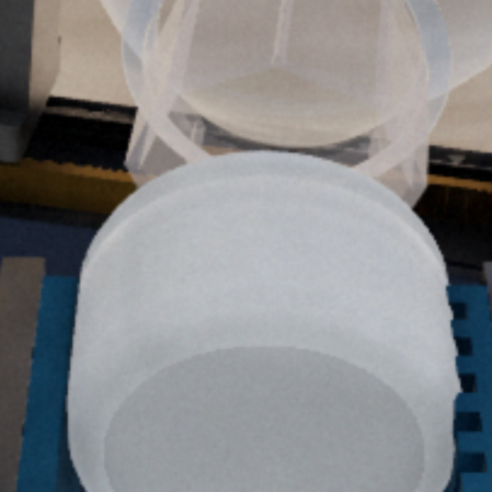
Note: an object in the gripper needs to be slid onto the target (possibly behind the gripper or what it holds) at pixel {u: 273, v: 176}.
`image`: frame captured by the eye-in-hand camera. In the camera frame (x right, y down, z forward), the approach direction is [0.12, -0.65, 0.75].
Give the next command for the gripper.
Swing the object's rear end 5 deg left, pivoting on its leading end. Shift the object 5.9 mm to the near side. Then guide it straight on.
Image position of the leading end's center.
[263, 277]
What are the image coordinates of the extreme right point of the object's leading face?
[436, 291]
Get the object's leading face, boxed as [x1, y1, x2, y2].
[89, 140, 439, 399]
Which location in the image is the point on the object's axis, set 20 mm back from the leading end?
[263, 443]
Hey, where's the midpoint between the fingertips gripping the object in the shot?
[262, 334]
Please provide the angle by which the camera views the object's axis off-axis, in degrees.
43 deg
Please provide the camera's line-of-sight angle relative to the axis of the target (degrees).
40 deg
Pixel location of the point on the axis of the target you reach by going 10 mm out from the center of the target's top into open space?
[263, 250]
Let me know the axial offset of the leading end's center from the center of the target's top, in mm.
7.4 mm
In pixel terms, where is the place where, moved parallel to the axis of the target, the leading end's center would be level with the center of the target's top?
[270, 223]
